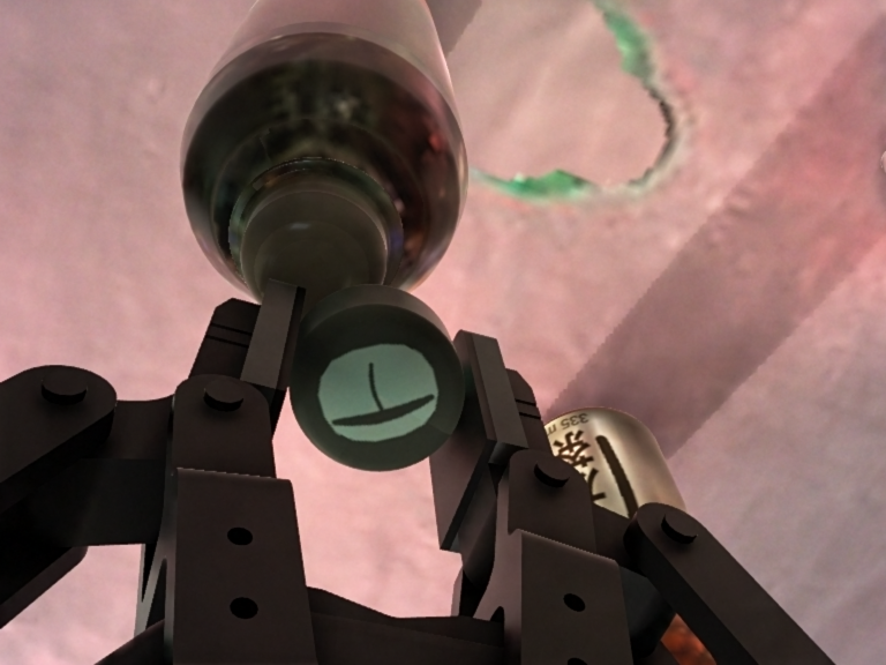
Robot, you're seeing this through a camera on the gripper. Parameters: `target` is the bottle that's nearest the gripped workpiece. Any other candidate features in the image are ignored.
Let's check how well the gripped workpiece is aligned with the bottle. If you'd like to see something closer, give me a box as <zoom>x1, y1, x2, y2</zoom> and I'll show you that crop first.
<zoom>210, 120, 570, 480</zoom>
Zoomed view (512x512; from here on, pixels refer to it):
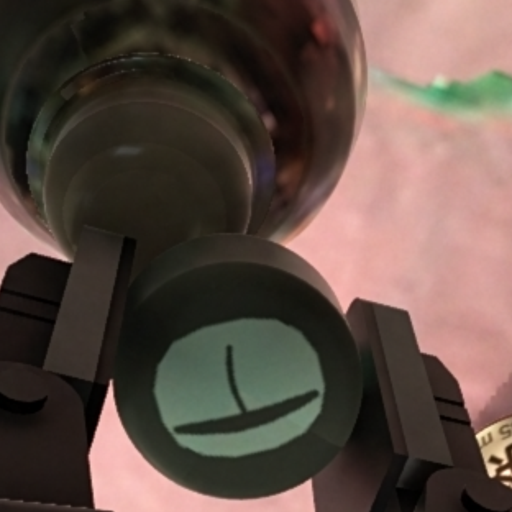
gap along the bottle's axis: 6.1 mm
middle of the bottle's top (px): (144, 220)
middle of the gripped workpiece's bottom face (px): (231, 343)
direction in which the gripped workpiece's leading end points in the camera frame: [-0.13, -0.31, 0.94]
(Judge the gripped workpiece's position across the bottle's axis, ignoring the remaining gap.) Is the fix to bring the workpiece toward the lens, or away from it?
Toward the lens, 12.6 mm.
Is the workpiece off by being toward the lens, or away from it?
Away from the lens, 12.6 mm.
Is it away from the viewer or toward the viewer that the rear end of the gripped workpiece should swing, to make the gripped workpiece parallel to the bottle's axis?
away
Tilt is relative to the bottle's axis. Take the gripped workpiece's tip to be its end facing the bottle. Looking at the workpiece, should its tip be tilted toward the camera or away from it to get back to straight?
toward
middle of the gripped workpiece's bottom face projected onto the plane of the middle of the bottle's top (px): (232, 319)
